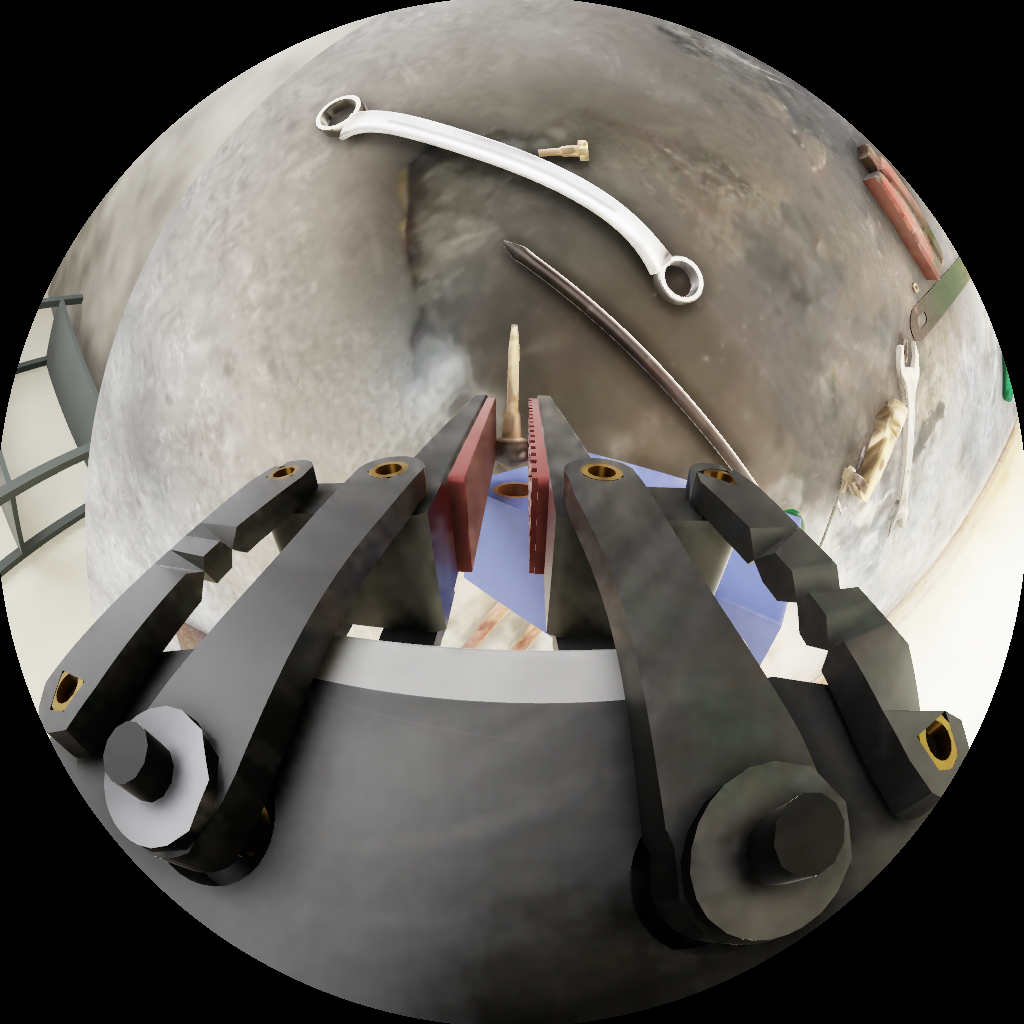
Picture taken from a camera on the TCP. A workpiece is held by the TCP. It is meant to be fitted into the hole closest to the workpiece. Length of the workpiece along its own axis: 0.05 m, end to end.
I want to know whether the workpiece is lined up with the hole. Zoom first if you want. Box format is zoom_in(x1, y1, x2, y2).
zoom_in(420, 330, 610, 520)
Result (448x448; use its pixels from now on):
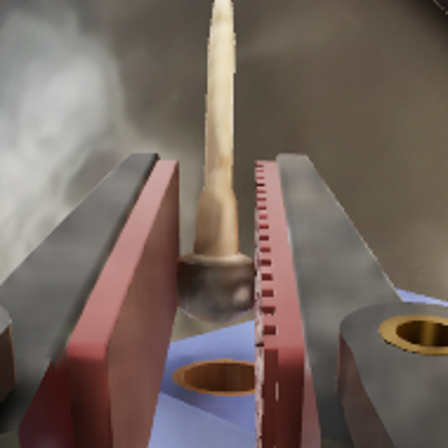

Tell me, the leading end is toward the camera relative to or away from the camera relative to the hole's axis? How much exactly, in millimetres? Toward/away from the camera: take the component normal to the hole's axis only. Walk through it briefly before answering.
Leading end at (214, 317), hole at (226, 376)
Gap along the axis ≈ 8.6 mm
Pushed straight in, it lands at (213, 370)
Its miss has a component of 6.2 px away from the camera
Scale that way ≈ 2.25 px/mm
Offset = 6.2 / 2.25 = 2.8 mm
Answer: Away, 2.8 mm

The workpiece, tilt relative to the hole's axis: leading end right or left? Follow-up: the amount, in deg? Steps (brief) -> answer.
Leading end at (214, 317)
30 mm back along its center line: (219, 119)
If it were straight, that would be at (217, 119)
The difference has a component of 2.0 px right
At about 6.97 px/mm, that's 2.0 / 6.97 = 0.3 mm
Its tail end leans asin(0.3 / 30) = 1° that way, so its leading end points left
Answer: Left, 1 degree
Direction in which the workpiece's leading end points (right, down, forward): [-0.03, 0.92, 0.40]
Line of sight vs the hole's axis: 69 degrees
